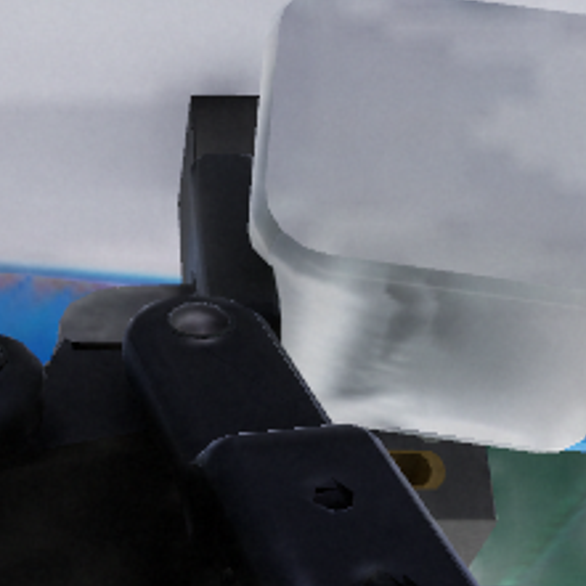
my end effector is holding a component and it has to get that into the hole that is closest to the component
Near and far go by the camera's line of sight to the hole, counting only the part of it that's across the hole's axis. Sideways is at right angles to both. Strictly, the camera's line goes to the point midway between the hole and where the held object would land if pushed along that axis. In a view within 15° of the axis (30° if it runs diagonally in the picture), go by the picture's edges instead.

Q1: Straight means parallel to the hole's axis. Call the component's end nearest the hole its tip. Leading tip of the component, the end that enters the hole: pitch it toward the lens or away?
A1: Toward the lens

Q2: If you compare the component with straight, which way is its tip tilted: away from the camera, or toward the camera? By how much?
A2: Away from the camera, 6 degrees

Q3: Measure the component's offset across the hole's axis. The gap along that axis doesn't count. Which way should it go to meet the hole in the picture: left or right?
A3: Right

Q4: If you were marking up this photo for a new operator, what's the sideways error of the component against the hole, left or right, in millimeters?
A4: Left, 1 mm

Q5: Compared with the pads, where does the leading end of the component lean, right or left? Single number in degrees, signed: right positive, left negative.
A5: 0

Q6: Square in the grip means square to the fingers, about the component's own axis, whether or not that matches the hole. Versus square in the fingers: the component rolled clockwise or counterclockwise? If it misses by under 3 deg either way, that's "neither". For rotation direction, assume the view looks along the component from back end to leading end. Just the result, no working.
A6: clockwise
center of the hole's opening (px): [348, 470]
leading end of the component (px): [359, 426]
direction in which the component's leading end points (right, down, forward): [0.00, 0.45, 0.89]
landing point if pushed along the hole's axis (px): [343, 469]
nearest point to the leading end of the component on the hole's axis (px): [365, 426]
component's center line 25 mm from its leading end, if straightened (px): [392, 340]
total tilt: 6 deg
